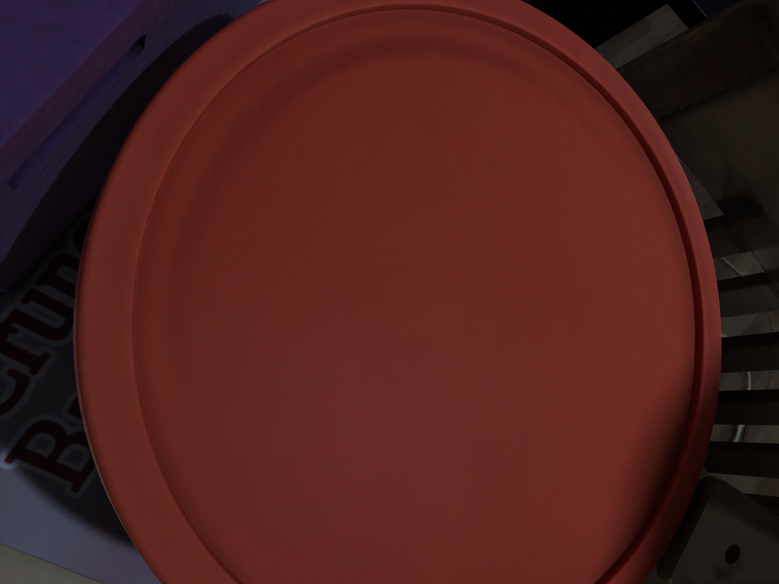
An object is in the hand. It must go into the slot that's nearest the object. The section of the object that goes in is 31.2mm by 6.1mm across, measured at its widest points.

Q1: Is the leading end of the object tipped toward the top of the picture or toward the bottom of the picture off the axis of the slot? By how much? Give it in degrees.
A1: 4° down
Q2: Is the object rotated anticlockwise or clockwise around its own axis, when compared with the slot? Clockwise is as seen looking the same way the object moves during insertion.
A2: anticlockwise
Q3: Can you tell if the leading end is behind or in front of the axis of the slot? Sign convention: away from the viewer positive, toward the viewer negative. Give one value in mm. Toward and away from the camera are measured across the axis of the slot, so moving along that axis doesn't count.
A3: -0.1
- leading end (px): (684, 526)
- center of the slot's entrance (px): (81, 110)
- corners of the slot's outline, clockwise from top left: (145, 30), (144, 51), (14, 193), (5, 181)
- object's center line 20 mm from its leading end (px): (732, 553)
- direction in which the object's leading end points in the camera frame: [-0.78, -0.52, -0.34]
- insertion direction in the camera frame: [-0.75, -0.57, -0.33]
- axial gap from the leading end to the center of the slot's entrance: 167.8 mm
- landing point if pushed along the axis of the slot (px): (80, 111)
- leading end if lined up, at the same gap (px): (685, 525)
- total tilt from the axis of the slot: 4°
